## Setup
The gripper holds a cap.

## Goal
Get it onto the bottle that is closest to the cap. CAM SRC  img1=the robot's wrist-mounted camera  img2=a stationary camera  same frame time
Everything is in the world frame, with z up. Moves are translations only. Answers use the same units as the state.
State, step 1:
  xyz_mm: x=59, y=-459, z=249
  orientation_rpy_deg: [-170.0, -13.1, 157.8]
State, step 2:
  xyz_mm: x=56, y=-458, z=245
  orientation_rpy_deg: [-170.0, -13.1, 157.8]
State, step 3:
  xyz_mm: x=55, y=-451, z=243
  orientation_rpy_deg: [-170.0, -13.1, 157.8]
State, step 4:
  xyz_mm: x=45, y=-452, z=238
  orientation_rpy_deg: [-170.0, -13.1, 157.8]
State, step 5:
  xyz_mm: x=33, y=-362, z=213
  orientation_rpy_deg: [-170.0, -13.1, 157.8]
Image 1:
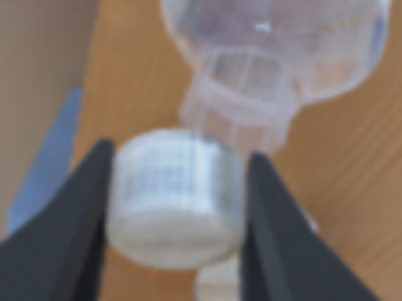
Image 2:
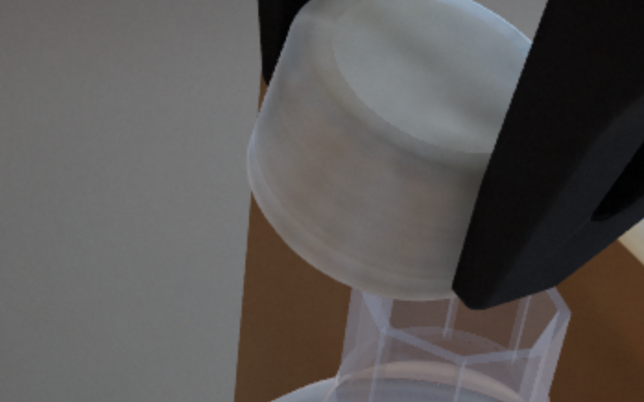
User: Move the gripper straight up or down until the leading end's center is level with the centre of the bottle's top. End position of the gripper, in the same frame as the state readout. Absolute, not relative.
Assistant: x=33, y=-362, z=204
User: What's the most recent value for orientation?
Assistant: [-170.0, -13.1, 157.8]
